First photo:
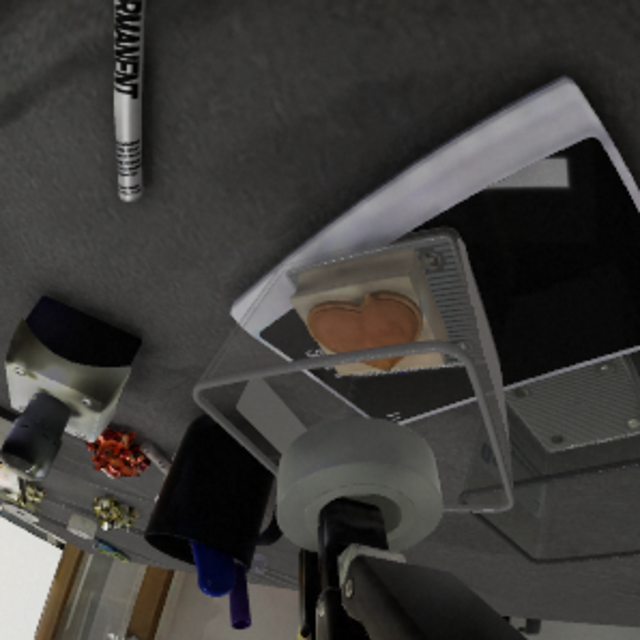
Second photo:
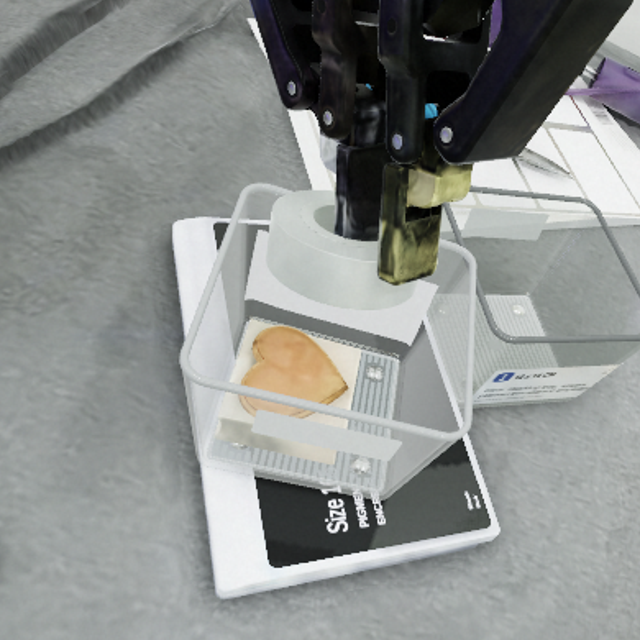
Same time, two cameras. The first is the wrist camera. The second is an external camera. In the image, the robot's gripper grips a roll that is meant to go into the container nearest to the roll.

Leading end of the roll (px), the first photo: [357, 472]
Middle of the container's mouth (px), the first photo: [364, 454]
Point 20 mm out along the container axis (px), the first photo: [353, 502]
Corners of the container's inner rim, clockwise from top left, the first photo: [188, 392], [459, 350], [511, 511], [313, 508]
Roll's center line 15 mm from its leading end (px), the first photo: [359, 508]
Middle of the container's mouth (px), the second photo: [352, 301]
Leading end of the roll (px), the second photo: [343, 270]
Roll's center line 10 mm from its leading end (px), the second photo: [348, 245]
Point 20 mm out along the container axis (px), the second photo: [365, 265]
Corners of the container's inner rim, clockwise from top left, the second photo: [251, 180], [473, 251], [466, 437], [181, 370]
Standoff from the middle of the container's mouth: 12 mm
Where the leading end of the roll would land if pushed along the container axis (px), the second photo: [335, 291]
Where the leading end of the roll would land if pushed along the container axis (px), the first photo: [363, 444]

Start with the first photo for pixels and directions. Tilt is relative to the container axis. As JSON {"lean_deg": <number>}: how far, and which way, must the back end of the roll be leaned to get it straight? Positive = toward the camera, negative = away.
{"lean_deg": -14}

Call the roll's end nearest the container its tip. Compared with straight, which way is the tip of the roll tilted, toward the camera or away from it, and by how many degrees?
Away from the camera, 14°

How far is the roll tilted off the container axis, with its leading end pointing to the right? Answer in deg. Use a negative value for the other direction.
-13

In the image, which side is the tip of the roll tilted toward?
Left

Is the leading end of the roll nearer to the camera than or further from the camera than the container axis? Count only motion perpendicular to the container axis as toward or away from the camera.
Nearer

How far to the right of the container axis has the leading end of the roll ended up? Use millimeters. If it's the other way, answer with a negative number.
-1

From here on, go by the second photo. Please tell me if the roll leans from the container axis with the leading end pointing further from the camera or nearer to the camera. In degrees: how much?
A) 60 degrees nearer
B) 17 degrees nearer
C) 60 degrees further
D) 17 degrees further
B
